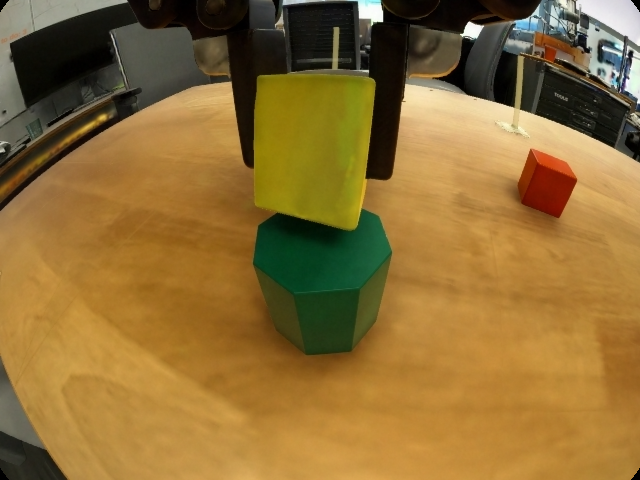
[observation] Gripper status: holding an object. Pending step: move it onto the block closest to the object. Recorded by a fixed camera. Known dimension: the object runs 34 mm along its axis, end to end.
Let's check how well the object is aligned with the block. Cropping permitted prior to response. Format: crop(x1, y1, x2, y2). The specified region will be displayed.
crop(190, 100, 510, 420)
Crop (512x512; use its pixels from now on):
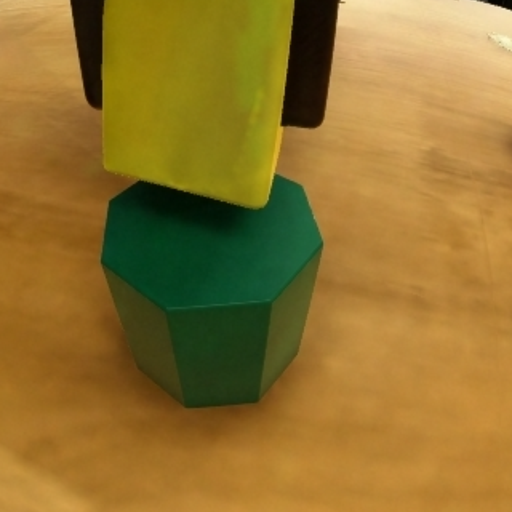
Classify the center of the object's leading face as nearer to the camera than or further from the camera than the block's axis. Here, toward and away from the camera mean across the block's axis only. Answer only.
Further
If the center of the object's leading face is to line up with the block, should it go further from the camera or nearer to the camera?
Nearer
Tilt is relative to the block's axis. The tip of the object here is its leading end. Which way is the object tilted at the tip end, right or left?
Left
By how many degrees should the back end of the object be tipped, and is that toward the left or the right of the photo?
7°, toward the left.
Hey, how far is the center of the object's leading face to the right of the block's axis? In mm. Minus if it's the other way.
-1.3
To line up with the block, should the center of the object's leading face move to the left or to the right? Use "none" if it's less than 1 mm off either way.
Right
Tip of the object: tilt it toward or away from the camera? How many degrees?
Away, 13°
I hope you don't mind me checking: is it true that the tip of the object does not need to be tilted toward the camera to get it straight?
Yes
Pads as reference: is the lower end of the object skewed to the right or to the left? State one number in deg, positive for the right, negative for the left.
-2
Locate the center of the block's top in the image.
[209, 219]
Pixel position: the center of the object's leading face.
[198, 159]
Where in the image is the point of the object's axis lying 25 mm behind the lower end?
[207, 19]
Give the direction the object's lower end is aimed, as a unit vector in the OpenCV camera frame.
[-0.07, 0.86, 0.50]
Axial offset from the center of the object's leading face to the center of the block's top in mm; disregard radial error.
6.2 mm
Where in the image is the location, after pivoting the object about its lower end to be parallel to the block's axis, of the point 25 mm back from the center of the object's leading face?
[190, 25]
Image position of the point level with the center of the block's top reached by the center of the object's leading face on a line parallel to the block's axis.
[200, 186]
